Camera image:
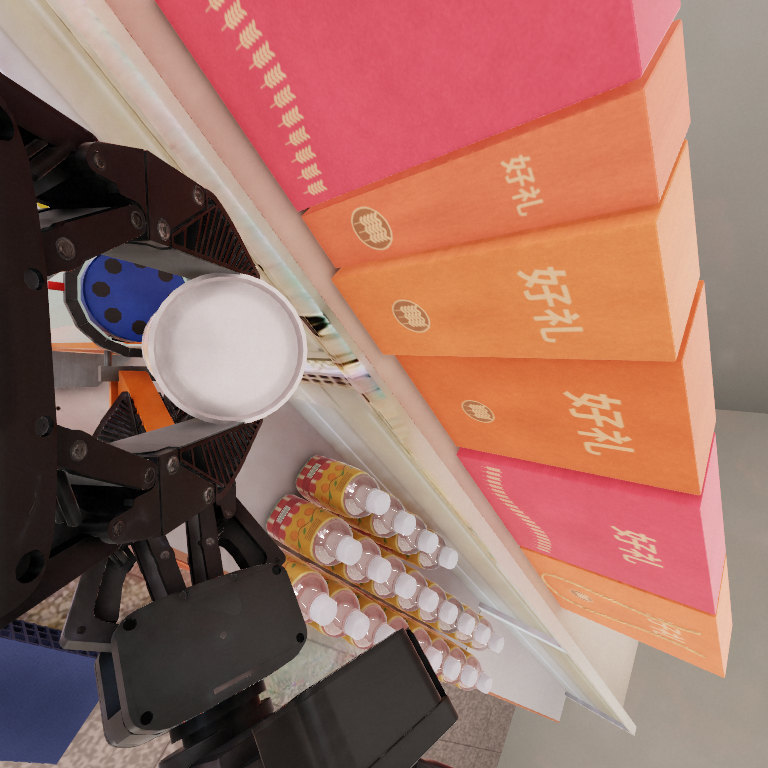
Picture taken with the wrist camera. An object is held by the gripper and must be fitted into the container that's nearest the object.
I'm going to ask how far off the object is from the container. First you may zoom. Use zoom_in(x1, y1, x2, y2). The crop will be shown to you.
zoom_in(0, 90, 380, 470)
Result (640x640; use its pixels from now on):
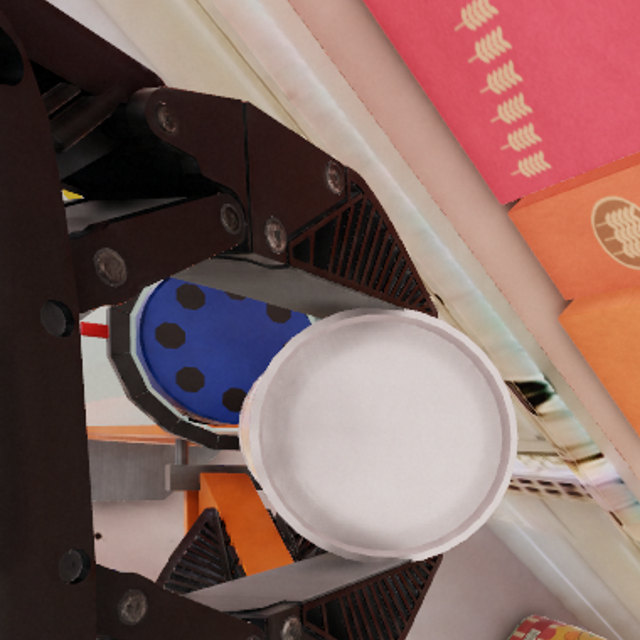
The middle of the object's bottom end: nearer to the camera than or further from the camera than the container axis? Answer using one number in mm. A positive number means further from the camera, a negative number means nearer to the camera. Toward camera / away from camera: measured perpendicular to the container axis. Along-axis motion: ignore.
16.4
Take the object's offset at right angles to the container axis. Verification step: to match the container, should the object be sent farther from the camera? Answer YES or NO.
NO
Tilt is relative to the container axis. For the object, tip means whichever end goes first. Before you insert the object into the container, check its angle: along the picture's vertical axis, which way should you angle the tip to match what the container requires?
Up
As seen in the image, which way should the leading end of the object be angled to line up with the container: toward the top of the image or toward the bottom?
top
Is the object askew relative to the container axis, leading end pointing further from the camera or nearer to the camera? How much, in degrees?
further, 14°
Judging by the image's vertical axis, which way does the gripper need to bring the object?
Up
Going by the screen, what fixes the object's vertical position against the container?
Bring it higher
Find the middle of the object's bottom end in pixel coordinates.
[334, 433]
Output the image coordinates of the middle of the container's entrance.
[238, 346]
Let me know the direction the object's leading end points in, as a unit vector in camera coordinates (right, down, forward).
[-0.51, -0.08, 0.85]
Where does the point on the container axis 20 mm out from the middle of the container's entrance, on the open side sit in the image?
[255, 341]
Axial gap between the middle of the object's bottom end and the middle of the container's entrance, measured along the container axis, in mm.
31.0 mm
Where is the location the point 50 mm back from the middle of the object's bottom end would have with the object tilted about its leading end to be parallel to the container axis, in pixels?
[397, 434]
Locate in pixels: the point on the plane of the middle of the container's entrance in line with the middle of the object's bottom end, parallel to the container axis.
[303, 433]
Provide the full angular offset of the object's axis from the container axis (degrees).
14°
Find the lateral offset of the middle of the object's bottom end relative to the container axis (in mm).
38.9 mm
